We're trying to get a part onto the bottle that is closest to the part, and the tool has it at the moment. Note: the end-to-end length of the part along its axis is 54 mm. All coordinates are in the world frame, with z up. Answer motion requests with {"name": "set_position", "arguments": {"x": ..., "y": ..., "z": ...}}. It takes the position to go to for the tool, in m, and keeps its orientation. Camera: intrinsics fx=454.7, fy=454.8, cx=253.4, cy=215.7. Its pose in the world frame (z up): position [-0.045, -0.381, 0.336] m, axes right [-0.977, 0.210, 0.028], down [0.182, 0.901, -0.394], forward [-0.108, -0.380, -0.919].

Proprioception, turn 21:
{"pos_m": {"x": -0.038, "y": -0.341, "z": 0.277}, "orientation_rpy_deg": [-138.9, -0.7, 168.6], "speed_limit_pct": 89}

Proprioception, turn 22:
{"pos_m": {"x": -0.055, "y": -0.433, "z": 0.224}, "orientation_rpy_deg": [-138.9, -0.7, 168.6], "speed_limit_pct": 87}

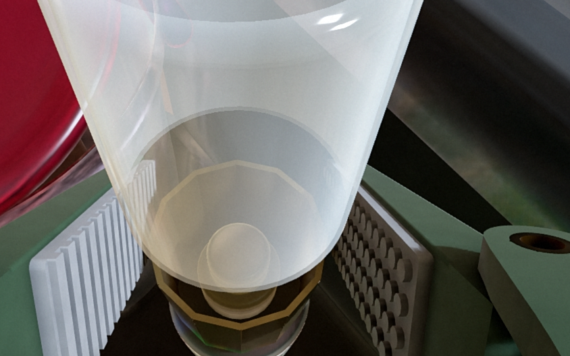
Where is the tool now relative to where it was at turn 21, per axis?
{"x": -0.017, "y": -0.092, "z": -0.053}
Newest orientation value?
[-138.9, -0.7, 168.6]
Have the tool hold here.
{"name": "set_position", "arguments": {"x": -0.055, "y": -0.433, "z": 0.224}}
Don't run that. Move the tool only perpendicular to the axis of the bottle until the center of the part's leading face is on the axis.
{"name": "set_position", "arguments": {"x": -0.054, "y": -0.426, "z": 0.224}}
